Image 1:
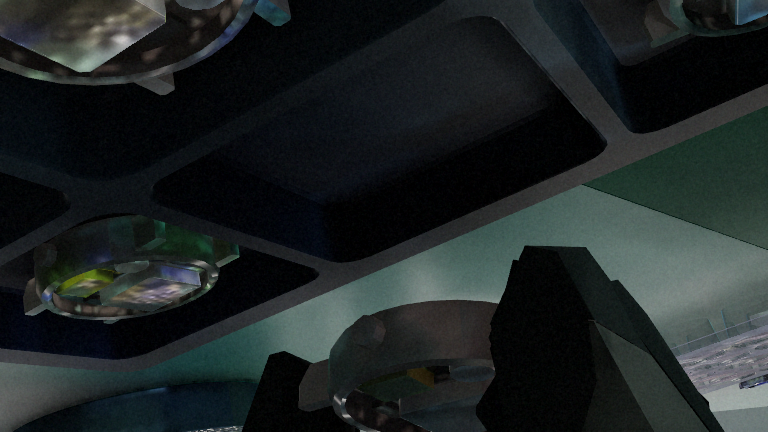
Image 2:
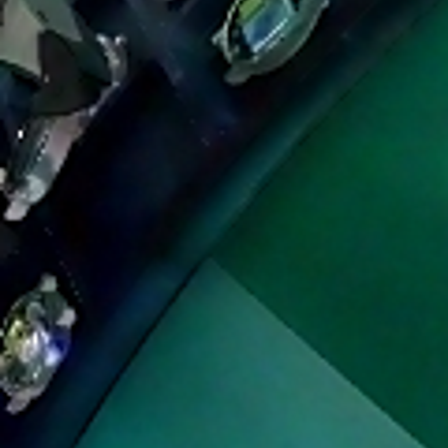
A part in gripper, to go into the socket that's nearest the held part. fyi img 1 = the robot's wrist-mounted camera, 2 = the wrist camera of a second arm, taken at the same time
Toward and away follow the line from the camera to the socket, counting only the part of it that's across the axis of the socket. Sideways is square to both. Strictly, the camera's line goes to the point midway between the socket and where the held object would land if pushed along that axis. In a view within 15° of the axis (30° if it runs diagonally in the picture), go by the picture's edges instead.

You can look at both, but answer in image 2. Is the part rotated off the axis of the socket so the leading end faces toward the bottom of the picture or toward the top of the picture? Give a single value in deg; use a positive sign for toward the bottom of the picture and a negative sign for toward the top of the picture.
1
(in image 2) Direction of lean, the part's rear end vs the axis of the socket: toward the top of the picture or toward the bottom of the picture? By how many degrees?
1° up
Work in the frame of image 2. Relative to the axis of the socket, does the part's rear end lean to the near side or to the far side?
Far side
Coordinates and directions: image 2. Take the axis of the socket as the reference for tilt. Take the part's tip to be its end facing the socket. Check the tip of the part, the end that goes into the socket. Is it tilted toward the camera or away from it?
Toward the camera
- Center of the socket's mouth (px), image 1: [398, 170]
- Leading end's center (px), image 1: [446, 346]
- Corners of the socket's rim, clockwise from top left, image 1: [134, 194], [486, 5], [612, 150], [347, 265]
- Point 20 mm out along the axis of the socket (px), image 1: [427, 276]
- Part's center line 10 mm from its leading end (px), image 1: [449, 407]
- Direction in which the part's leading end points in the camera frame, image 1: [-0.01, -0.84, 0.55]
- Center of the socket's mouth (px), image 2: [122, 174]
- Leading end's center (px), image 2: [55, 149]
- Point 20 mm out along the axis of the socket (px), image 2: [81, 159]
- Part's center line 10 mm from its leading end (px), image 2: [30, 140]
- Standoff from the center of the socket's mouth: 0.0321 m
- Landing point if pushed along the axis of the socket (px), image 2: [122, 174]
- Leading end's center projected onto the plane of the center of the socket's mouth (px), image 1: [397, 169]
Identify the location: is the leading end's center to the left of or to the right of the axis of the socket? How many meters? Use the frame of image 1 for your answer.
0.0000 m
